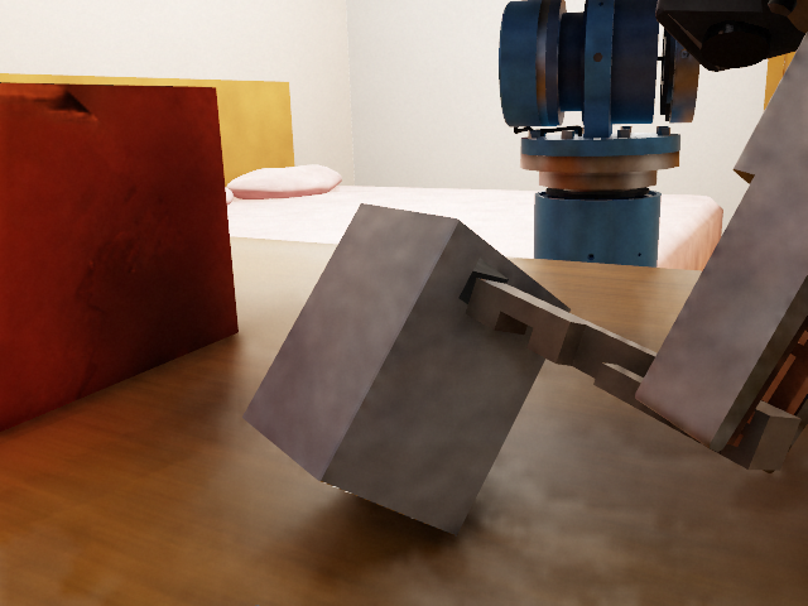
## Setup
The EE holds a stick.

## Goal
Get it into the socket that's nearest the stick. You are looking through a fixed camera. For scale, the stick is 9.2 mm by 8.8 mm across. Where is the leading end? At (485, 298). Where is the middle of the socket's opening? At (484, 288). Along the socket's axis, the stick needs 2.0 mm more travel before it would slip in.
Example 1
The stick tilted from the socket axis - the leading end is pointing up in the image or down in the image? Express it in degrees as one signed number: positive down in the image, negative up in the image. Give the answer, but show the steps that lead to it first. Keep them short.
Leading end at (485, 298)
50 mm back along its center line: (655, 383)
If it were straight, that would be at (670, 351)
The difference has a component of 34.7 px down in the image
At about 5.64 px/mm, that's 34.7 / 5.64 = 6.2 mm
Its rear end leans asin(6.2 / 50) = 7° that way, so its leading end points up in the image
Answer: -7
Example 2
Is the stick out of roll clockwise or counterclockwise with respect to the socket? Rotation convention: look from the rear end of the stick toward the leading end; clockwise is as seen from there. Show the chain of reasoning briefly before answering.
Across its leading end, its midline runs from (480, 316) to (491, 280)
Matched to the socket, that would run from (475, 314) to (496, 282)
So it's rolled about 19° counterclockwise
Answer: counterclockwise
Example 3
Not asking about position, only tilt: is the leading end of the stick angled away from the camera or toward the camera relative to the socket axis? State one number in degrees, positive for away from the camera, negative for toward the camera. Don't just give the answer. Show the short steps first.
Leading end at (485, 298)
50 mm back along its center line: (655, 383)
If it were straight, that would be at (670, 351)
The difference has a component of 3.1 px toward the camera
At about 3.32 px/mm, that's 3.1 / 3.32 = 0.9 mm
Its rear end leans asin(0.9 / 50) = 1° that way, so its leading end points away from the camera
Answer: 1
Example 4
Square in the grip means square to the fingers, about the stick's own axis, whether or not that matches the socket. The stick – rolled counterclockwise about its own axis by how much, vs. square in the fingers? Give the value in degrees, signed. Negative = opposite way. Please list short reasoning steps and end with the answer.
Across its leading end, its midline runs from (480, 316) to (491, 280)
Square in the fingers, that would run from (477, 315) to (494, 281)
So it's rolled about 11° counterclockwise
Answer: 11
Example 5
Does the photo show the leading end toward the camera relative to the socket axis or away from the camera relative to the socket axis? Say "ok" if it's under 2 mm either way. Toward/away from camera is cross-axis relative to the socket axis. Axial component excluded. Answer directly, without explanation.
ok
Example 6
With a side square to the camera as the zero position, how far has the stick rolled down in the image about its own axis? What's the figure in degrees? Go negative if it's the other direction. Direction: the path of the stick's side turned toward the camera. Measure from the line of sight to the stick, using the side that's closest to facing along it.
12
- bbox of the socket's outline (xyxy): [458, 257, 508, 319]
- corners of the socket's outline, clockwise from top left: (479, 257), (508, 279), (488, 319), (458, 298)
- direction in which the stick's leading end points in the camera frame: [-0.51, -0.31, 0.80]
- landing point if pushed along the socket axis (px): (480, 297)
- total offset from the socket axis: 2.2 mm
